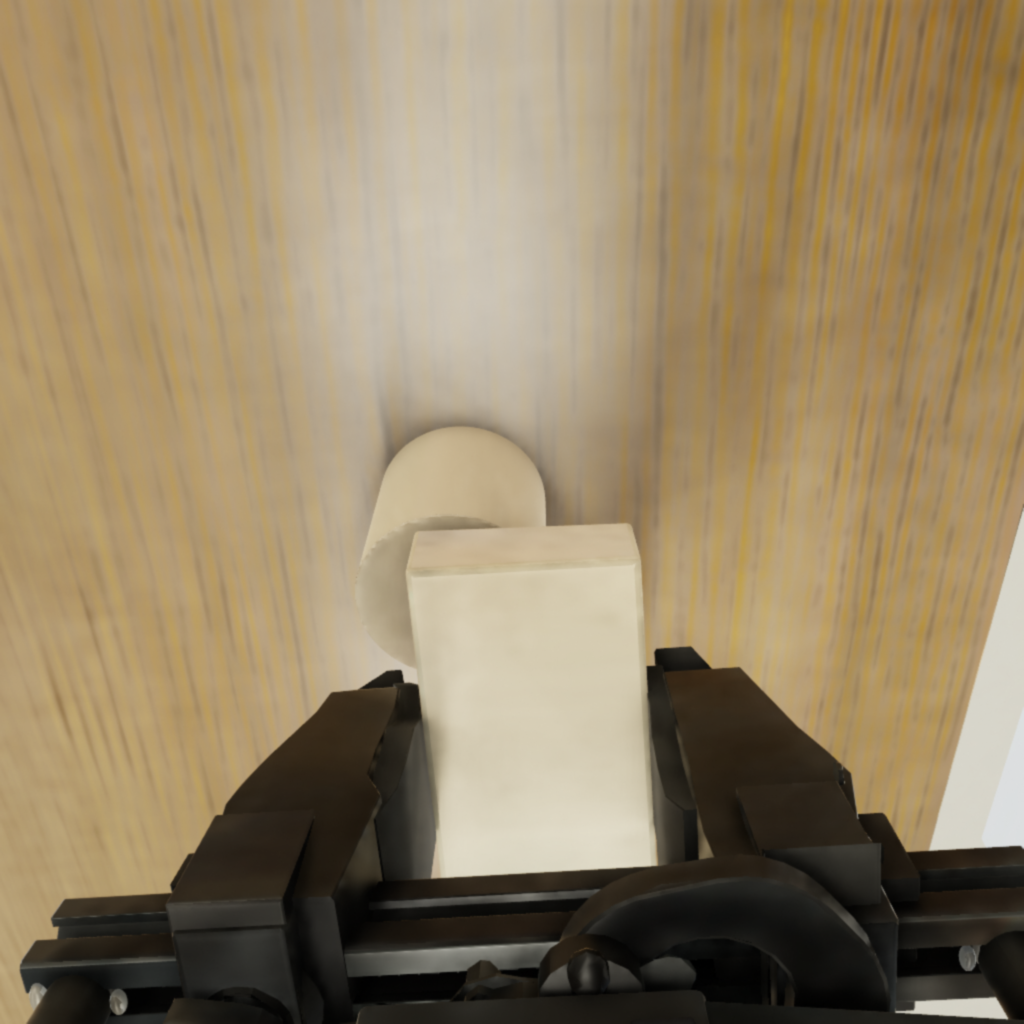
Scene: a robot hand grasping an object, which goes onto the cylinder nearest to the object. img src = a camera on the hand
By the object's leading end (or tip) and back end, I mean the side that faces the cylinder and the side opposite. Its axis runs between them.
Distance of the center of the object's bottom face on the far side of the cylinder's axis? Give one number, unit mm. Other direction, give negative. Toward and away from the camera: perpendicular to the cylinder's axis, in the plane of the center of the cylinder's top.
12.9
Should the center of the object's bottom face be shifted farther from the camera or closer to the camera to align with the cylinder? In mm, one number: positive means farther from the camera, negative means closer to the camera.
-12.9
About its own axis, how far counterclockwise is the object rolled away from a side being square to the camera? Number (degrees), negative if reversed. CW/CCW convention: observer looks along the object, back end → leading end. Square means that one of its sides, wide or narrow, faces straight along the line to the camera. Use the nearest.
4
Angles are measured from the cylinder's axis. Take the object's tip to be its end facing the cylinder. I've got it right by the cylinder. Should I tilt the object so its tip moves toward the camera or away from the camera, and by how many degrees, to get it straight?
Tip toward the camera, 12°
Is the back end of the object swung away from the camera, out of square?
No
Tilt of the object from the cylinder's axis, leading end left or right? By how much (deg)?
1° right
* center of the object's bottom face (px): (539, 717)
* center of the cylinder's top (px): (450, 600)
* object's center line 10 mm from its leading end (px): (539, 755)
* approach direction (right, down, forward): [0.01, -0.51, 0.86]
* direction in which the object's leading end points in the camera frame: [0.03, -0.32, 0.95]
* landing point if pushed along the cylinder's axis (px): (538, 670)
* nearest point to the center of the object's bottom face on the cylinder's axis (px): (445, 645)
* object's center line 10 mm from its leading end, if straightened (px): (540, 767)
